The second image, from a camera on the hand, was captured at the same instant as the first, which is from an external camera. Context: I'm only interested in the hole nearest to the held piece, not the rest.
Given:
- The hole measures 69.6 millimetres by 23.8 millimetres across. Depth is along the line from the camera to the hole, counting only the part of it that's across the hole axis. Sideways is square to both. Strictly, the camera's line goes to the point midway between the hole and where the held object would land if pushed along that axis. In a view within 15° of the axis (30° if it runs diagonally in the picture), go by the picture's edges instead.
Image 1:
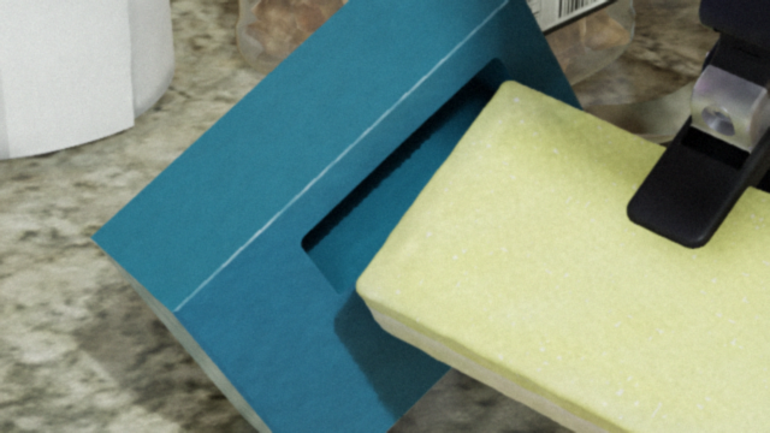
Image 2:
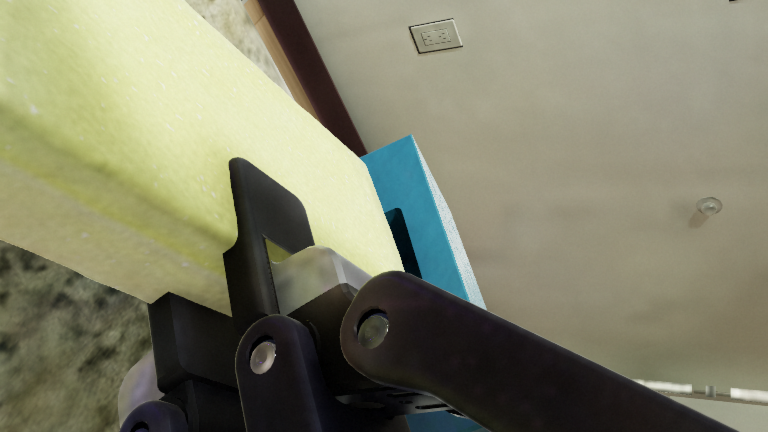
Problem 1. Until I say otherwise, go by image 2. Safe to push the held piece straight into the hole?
Not yet. Swing the held piece's rear end 13° right and 9° away from the camera, pivoting on its leading end. Shift the held piece 1.8 mm toward the camera. Then push it straight in.
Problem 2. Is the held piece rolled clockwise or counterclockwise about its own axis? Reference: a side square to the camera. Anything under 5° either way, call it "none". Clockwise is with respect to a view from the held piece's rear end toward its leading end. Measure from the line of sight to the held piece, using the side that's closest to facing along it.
Clockwise
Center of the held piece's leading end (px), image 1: (439, 199)
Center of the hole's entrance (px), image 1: (417, 175)
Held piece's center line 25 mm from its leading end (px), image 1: (520, 237)
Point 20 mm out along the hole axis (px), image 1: (465, 208)
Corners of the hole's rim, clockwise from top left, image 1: (297, 240), (497, 52), (531, 113), (338, 296)
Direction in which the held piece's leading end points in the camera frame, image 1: [-0.77, -0.37, 0.52]
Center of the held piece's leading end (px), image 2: (367, 270)
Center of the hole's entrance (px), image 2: (386, 298)
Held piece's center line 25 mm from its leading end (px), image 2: (315, 233)
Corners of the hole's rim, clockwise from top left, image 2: (335, 234), (401, 205), (452, 383), (365, 418)
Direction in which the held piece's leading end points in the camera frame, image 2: [0.51, 0.42, 0.75]
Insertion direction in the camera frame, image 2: [0.40, 0.65, 0.65]
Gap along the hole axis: 11.5 mm
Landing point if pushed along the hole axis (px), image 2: (384, 294)
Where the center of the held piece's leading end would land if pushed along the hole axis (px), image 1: (413, 180)
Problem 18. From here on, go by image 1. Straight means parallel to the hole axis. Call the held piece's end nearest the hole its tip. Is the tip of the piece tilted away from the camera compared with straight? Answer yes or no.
no
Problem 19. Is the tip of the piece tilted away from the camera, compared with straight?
No
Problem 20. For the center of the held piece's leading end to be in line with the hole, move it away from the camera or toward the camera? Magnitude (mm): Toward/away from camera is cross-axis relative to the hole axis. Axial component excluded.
0.3 mm away
